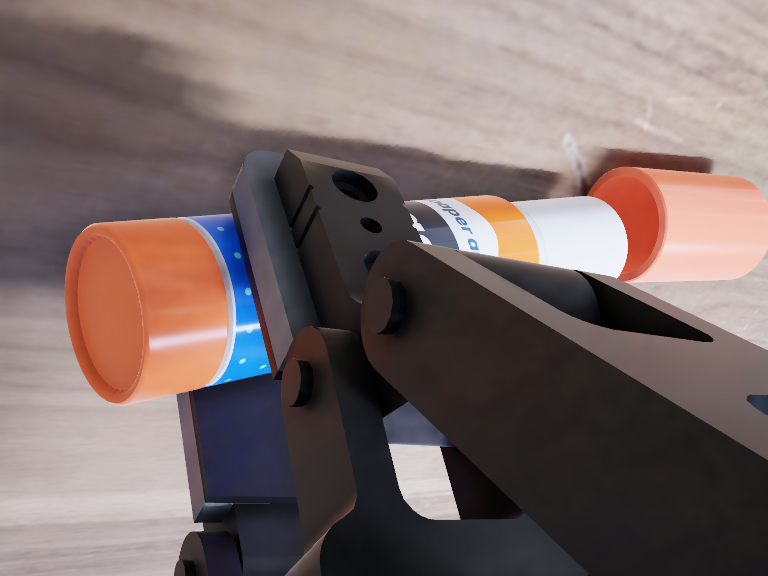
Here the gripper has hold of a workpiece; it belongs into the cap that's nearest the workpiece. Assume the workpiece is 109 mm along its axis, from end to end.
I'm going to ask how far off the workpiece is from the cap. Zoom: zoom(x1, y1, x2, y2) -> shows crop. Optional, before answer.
zoom(430, 50, 700, 320)
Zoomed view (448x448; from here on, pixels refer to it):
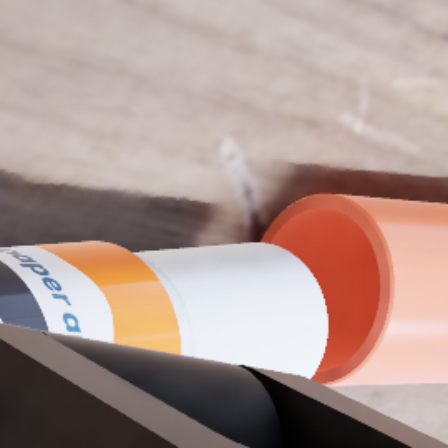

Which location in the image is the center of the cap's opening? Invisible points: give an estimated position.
(315, 290)

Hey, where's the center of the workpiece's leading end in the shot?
(258, 322)

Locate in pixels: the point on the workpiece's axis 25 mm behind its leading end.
(135, 340)

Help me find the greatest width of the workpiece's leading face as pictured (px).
160 px

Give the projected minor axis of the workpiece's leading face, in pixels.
135 px

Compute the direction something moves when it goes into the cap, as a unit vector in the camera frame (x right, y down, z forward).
[0.85, -0.02, 0.52]

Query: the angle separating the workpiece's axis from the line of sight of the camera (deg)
35°

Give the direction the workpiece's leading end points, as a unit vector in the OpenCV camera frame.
[0.73, -0.12, 0.67]

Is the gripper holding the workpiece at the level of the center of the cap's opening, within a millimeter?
No

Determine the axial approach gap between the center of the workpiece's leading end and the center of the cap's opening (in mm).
7.9 mm

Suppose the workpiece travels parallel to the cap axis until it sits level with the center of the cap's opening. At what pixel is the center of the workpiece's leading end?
(302, 323)

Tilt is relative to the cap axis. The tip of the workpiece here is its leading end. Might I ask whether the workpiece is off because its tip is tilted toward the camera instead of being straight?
No

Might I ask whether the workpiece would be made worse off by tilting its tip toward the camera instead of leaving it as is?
No

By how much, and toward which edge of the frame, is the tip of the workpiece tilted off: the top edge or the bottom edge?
5° toward the top edge

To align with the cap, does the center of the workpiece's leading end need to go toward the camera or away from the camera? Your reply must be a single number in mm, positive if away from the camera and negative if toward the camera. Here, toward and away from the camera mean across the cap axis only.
-2.1

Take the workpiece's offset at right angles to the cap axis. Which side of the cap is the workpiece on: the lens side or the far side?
the far side

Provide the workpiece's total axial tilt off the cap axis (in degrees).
12°
